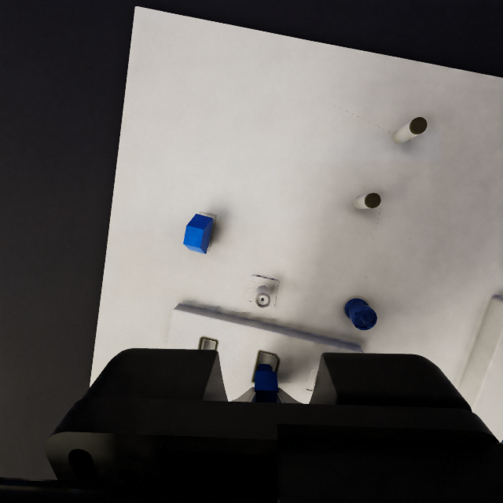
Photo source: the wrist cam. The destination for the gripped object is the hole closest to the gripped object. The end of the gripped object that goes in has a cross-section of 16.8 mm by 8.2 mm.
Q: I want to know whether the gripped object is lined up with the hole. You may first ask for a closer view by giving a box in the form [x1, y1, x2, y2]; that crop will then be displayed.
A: [210, 320, 310, 420]
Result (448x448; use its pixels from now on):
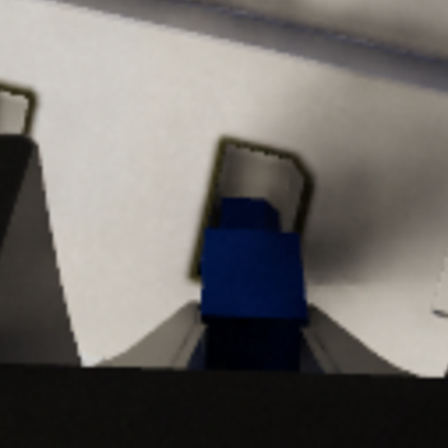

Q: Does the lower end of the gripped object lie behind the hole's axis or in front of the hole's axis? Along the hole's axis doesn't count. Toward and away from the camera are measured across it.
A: Behind

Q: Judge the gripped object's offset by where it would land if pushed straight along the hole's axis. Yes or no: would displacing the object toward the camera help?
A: Yes

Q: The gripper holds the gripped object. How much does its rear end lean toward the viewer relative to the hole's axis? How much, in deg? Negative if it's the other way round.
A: 0
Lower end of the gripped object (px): [250, 253]

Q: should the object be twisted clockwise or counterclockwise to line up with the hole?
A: clockwise
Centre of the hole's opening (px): [252, 220]
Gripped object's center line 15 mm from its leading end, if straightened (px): [249, 331]

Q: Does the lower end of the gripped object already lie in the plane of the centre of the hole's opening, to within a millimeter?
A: Yes
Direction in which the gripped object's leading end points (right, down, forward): [0.04, -0.16, 0.99]
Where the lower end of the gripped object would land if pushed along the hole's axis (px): [250, 252]
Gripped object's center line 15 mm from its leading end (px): [251, 332]
